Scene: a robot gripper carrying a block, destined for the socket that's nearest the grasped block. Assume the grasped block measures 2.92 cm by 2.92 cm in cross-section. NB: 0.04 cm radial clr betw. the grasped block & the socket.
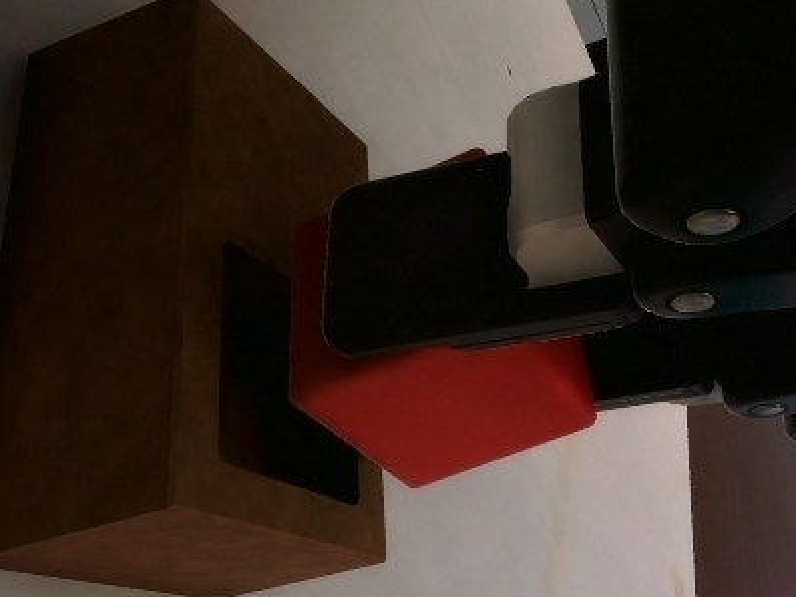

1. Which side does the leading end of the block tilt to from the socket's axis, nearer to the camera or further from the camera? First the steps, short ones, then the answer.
Leading end at (351, 361)
10 mm back along its center line: (415, 336)
If it were straight, that would be at (415, 342)
The difference has a component of 1.6 px further from the camera
At about 3.2 px/mm, that's 1.6 / 3.2 = 0.5 mm
Its rear end leans asin(0.5 / 10) = 3° that way, so its leading end points nearer to the camera
Answer: Nearer
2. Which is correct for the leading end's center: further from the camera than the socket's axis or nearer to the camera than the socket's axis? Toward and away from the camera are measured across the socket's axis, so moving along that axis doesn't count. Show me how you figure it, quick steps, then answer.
Leading end at (351, 361), socket at (294, 378)
Gap along the axis ≈ 6.9 mm
Pushed straight in, it lands at (308, 373)
Its miss has a component of 14.5 px further from the camera
Scale that way ≈ 4.02 px/mm
Offset = 14.5 / 4.02 = 3.6 mm
Answer: Further
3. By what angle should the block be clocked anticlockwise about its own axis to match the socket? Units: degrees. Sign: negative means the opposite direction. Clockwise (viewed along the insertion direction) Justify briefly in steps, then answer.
Across its leading end, its midline runs from (350, 280) to (352, 453)
Matched to the socket, that would run from (339, 271) to (364, 460)
So it's rolled about 11° clockwise
Answer: 11
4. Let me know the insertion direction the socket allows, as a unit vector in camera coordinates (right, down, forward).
[-0.93, 0.27, 0.25]
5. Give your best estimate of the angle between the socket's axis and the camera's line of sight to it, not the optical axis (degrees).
58°
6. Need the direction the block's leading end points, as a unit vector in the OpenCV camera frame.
[-0.91, 0.35, 0.20]
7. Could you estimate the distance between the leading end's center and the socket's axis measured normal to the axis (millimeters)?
3.6 mm
